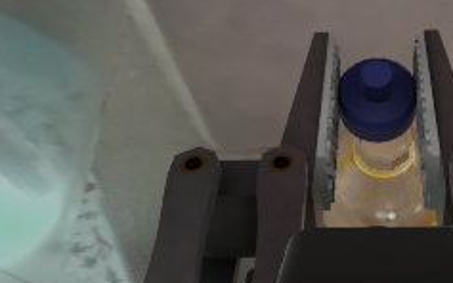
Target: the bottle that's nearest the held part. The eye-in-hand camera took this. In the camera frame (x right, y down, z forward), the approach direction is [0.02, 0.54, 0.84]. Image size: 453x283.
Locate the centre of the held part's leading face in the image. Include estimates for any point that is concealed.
[377, 106]
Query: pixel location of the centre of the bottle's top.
[383, 136]
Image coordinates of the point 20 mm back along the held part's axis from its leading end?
[376, 77]
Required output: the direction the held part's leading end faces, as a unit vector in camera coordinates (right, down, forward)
[0.04, 0.45, 0.89]
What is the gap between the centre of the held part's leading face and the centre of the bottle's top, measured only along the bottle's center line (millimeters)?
14.8 mm
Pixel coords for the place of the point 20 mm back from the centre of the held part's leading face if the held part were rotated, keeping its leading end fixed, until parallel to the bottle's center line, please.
[377, 70]
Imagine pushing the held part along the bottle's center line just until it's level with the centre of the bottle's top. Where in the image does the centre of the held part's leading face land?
[377, 129]
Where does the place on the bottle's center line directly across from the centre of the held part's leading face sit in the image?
[384, 114]
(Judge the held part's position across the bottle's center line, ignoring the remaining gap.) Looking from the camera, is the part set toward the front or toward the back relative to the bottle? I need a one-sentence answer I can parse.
It is set toward the back.
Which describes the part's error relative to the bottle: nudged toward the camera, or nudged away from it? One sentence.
It's nudged away from the camera.
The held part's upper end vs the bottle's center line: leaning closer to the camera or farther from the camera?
closer
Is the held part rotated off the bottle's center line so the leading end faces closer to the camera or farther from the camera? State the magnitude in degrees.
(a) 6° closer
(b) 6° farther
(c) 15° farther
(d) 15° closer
b
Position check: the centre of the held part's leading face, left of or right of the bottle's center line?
left
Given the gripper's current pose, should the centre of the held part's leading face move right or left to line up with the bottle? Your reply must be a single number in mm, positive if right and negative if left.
2.2
